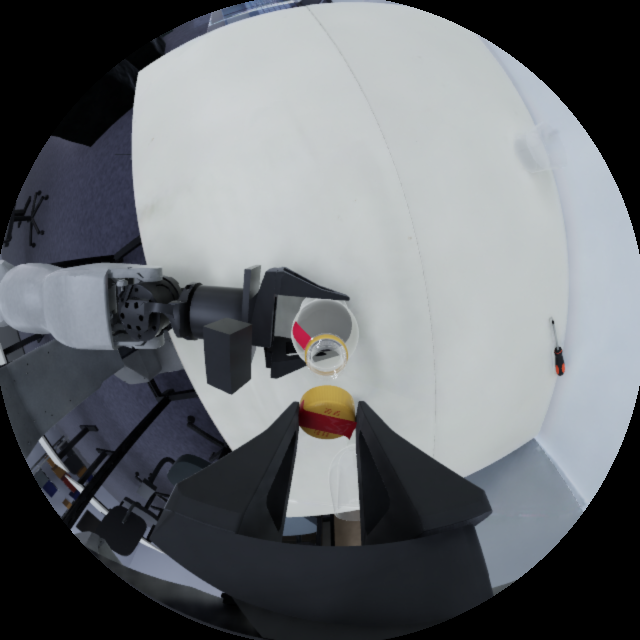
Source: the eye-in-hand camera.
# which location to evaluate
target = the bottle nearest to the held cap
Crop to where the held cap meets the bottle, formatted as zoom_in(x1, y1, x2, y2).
zoom_in(240, 320, 360, 440)
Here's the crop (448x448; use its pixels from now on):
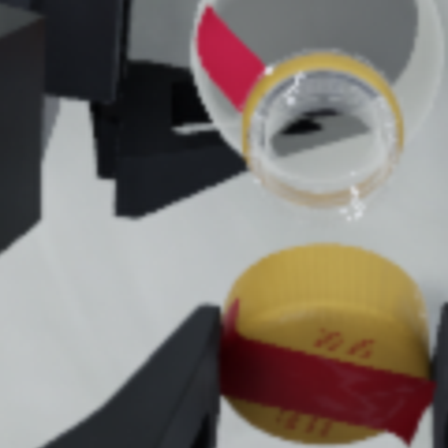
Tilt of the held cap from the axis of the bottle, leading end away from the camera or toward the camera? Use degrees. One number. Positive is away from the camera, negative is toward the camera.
-5
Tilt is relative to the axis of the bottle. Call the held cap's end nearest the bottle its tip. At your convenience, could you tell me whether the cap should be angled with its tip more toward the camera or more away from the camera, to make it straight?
Away
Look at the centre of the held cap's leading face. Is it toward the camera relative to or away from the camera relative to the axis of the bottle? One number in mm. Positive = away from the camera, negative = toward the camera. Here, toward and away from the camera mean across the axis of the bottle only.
+8
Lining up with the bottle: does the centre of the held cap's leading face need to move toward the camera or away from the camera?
toward
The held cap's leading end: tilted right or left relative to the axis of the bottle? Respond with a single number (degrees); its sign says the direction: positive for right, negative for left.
+2
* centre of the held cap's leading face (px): (325,321)
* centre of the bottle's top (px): (324,166)
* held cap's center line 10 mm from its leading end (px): (324,371)
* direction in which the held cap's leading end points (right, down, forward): [0.04, -0.37, 0.93]
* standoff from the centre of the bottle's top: 33 mm
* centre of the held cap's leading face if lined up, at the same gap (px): (328,275)
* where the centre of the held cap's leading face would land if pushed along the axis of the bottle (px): (322,208)
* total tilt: 6°
